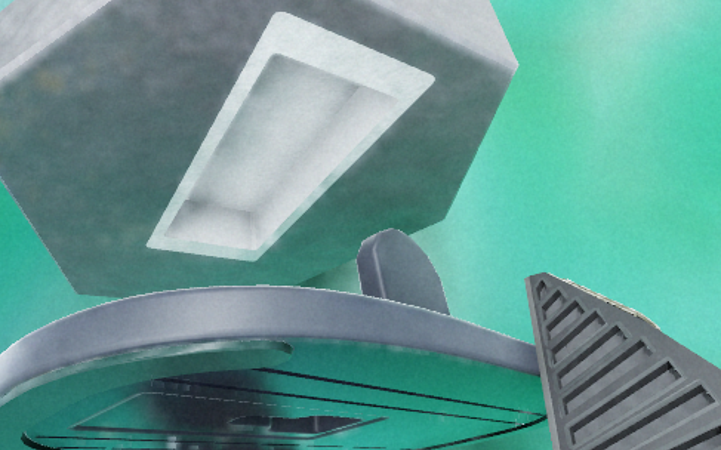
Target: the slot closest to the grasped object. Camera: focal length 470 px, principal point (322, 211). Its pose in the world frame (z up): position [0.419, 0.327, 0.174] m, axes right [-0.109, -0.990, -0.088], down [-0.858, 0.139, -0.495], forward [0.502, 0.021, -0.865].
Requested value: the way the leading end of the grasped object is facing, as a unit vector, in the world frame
[1.00, 0.00, -0.07]

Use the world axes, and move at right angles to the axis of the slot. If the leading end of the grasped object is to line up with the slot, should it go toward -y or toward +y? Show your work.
Move to the right ≈ -5.0 mm, along [0.00, -0.99, -0.14]
Move further from the camera ≈ -11.0 mm, along [0.00, 0.14, -0.99]
y: -5.0 × -0.99 + -11.0 × 0.14 = 3.4 mm
So: +y

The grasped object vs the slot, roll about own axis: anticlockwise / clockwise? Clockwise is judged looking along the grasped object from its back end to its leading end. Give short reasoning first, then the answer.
Across its leading end, its midline runs from (275, 284) to (306, 294)
Matched to the slot, that would run from (272, 286) to (309, 292)
So it's rolled about 15° clockwise
So: Clockwise

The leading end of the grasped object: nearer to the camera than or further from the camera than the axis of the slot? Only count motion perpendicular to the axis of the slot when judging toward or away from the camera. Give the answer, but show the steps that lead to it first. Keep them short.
Leading end at (291, 289), slot at (262, 179)
Gap along the axis ≈ 23.3 mm
Pushed straight in, it lands at (284, 202)
Its miss has a component of 24.8 px further from the camera
Scale that way ≈ 2.25 px/mm
Offset = 24.8 / 2.25 = 11.0 mm
So: Further

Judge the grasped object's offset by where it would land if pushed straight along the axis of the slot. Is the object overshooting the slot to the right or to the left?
right

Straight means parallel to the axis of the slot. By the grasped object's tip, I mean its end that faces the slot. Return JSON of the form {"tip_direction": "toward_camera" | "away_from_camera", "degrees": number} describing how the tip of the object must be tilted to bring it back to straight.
{"tip_direction": "toward_camera", "degrees": 4}

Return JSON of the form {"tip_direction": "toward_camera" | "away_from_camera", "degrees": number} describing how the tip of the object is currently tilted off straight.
{"tip_direction": "away_from_camera", "degrees": 4}

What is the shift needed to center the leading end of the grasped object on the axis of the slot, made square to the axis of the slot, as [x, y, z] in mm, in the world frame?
[0.0, 3.4, 11.6]

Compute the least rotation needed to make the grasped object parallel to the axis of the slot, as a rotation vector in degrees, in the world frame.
[0, -4, 0]

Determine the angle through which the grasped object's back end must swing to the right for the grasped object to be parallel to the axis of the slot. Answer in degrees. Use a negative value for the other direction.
0
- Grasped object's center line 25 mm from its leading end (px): (300, 404)
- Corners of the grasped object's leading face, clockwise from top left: (194, 330), (387, 221), (416, 237), (225, 336)
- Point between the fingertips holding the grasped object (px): (402, 336)
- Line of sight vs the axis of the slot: 55°
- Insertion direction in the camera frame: [-0.11, -0.86, 0.50]
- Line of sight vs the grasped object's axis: 65°
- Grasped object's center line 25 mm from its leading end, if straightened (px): (300, 406)
